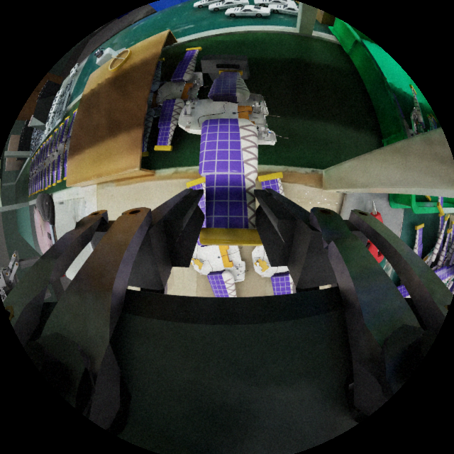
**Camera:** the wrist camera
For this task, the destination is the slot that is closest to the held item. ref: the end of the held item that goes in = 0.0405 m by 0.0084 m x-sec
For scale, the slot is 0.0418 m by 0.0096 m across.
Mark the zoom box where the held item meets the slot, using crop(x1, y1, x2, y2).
crop(170, 40, 270, 140)
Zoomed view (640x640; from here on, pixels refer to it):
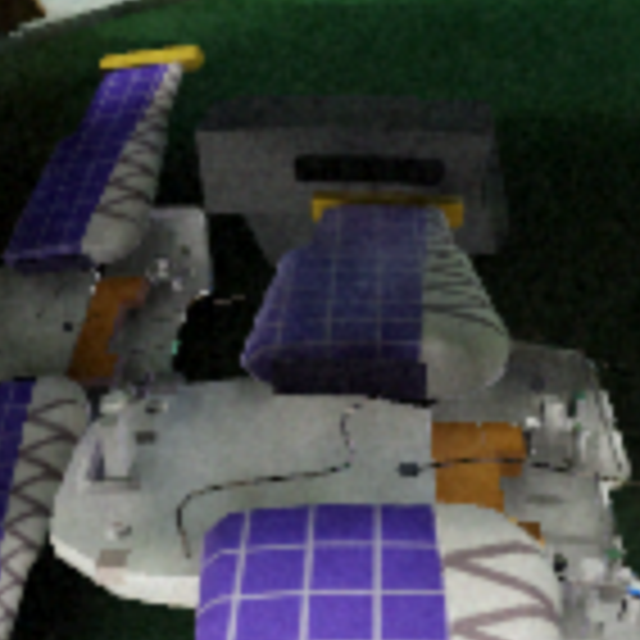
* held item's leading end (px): [387, 202]
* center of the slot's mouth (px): [368, 169]
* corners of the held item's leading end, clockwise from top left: [312, 188], [462, 195], [459, 219], [312, 213]
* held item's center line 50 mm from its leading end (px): [388, 257]
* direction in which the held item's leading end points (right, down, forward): [0.01, -0.95, 0.31]
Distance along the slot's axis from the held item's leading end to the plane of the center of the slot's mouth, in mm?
Hard to tell from this far: about 0 to 32 mm. A closer look would help.
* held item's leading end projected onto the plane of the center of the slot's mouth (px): [389, 187]
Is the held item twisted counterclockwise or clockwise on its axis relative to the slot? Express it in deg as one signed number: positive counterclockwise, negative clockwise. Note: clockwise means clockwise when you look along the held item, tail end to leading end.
-1.8
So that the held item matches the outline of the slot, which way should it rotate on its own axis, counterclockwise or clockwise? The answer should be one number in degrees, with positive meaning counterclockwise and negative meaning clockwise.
1.8
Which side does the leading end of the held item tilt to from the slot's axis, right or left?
left
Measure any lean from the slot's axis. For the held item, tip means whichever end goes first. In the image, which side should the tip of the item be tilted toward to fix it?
Right
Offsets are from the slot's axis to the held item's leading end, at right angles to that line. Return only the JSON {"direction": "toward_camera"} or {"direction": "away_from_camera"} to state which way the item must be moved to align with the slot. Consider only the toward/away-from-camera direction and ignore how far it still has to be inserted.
{"direction": "toward_camera"}
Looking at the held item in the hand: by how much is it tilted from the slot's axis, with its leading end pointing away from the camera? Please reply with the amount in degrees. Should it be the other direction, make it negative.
8.1
